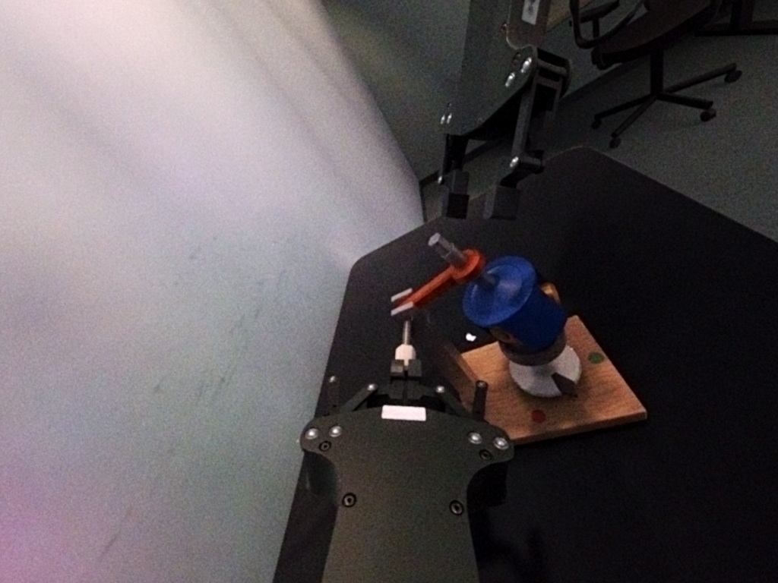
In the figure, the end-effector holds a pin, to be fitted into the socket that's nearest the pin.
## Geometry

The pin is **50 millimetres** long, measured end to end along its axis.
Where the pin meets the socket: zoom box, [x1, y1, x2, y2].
[360, 280, 460, 380]
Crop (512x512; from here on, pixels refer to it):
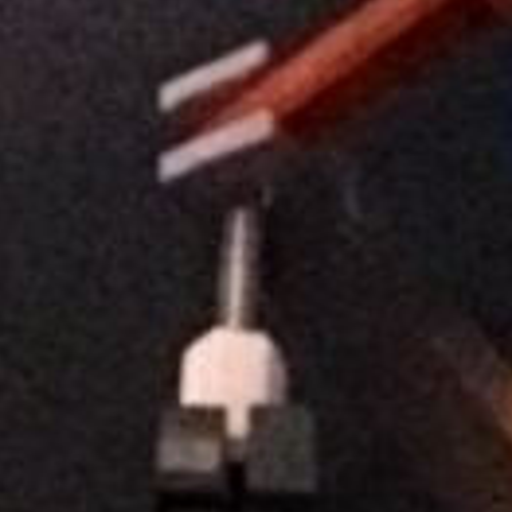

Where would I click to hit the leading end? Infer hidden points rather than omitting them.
x=244, y=217

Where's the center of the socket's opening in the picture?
x=247, y=195

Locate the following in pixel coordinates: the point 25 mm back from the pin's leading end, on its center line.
x=236, y=340

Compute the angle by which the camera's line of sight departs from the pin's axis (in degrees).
45

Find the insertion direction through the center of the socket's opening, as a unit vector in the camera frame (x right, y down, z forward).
[0.02, -0.65, 0.76]

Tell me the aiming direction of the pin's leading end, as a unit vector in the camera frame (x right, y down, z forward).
[0.10, -0.62, 0.78]

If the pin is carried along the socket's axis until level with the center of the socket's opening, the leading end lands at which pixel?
x=243, y=211

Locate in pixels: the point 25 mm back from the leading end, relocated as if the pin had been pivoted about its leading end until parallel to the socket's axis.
x=250, y=344

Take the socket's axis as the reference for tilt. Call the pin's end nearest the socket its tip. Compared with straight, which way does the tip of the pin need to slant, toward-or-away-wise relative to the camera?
Toward the camera

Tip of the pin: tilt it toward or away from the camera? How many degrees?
Toward, 2°

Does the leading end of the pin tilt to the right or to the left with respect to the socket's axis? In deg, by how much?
4° right

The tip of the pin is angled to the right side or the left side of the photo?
It is angled to the right side.

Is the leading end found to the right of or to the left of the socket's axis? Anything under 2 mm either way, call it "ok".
ok

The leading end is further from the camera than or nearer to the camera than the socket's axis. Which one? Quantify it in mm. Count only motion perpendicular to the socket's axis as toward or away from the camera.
3.7 mm further
